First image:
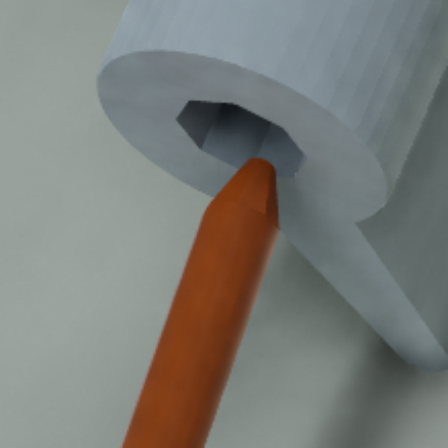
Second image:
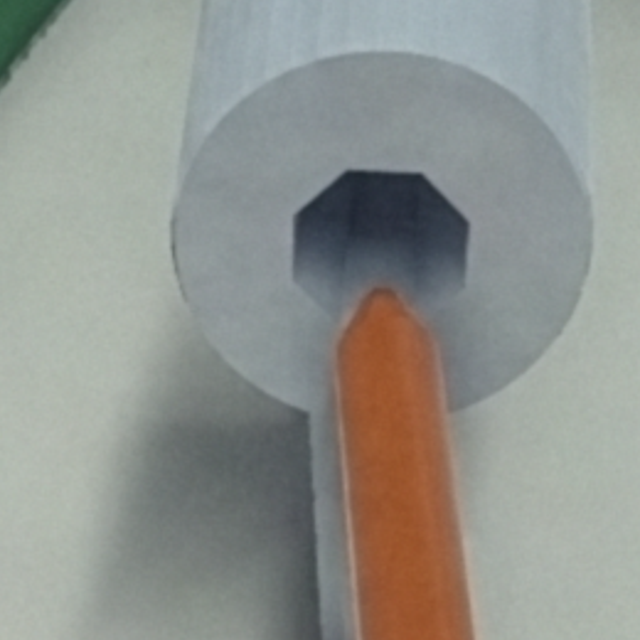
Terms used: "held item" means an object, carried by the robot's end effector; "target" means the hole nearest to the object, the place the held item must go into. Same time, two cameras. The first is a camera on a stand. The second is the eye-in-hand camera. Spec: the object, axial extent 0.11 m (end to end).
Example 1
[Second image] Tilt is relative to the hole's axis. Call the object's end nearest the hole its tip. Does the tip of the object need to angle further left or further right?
Further right
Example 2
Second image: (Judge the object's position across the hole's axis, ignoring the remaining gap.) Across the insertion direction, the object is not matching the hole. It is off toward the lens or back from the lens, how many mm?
Back from the lens, 3.6 mm.
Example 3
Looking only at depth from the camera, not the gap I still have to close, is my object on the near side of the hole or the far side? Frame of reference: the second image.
It's on the far side.
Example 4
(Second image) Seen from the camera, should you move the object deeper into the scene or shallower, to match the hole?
Shallower
